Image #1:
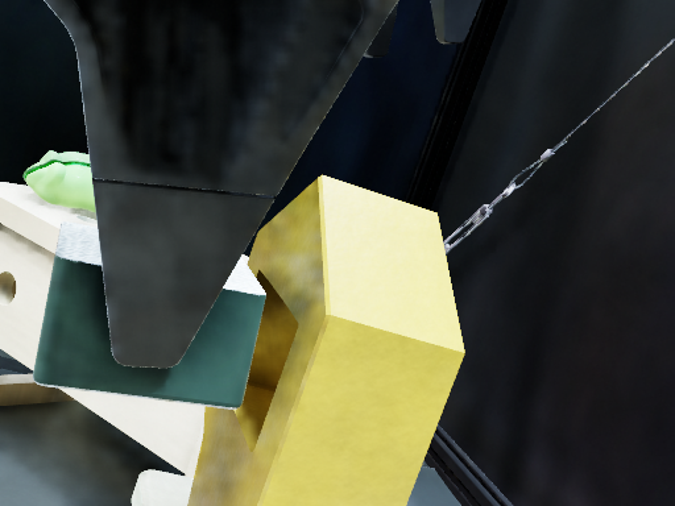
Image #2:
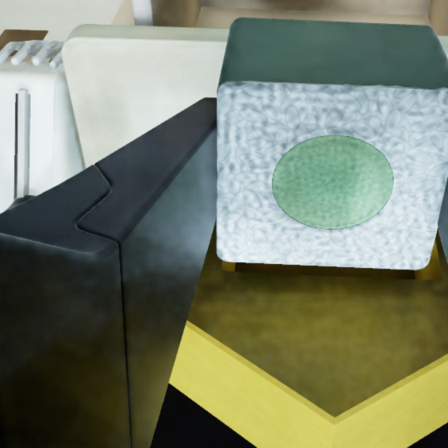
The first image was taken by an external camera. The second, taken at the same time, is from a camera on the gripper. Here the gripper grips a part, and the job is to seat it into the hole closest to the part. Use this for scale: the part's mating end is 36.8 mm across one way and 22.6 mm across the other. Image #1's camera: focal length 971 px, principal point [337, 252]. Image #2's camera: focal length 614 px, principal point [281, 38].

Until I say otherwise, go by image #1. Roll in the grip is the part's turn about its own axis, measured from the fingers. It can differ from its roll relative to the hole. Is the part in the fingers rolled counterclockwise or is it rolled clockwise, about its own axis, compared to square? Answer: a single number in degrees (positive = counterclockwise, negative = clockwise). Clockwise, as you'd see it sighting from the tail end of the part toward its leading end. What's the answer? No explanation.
+1
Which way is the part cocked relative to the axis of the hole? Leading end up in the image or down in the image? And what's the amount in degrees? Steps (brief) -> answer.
Leading end at [242, 327]
30 mm back along its center line: [86, 302]
If it were straight, that would be at [90, 285]
The difference has a component of 16.9 px down in the image
At about 5.41 px/mm, that's 16.9 / 5.41 = 3.1 mm
Its tail end leans asin(3.1 / 30) = 6° that way, so its leading end points up in the image
Answer: up, 6 degrees
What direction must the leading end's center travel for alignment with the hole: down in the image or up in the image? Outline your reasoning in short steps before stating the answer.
Leading end at [242, 327], hole at [256, 353]
Gap along the axis ≈ 4.9 mm
Pushed straight in, it lands at [266, 333]
Its miss has a component of 22.0 px up in the image
Scale that way ≈ 5.08 px/mm
Offset = 22.0 / 5.08 = 4.3 mm
Answer: down
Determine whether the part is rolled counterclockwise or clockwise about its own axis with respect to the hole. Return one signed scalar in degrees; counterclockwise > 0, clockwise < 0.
+2
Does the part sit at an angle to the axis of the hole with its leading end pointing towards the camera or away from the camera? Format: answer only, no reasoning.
towards
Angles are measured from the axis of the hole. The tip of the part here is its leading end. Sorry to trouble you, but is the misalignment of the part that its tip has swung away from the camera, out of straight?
No
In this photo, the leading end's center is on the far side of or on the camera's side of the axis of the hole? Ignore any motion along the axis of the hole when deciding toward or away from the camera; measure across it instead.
camera's side
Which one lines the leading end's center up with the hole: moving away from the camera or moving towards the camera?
away
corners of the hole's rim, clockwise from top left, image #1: [259, 267], [299, 323], [252, 456], [221, 377]
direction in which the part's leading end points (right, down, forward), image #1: [0.95, 0.18, 0.27]
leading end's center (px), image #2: [320, 222]
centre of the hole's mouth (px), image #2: [330, 219]
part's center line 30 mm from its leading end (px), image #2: [332, 86]
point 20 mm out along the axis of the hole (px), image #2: [336, 145]
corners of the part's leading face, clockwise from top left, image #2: [229, 180], [406, 187], [427, 271], [218, 263]
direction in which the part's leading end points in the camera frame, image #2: [-0.04, 0.89, 0.45]
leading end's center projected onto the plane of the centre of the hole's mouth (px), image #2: [319, 239]
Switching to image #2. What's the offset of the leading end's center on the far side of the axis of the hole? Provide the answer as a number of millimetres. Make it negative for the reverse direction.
-5.2
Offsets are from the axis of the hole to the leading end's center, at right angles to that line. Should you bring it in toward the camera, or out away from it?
Out away from it
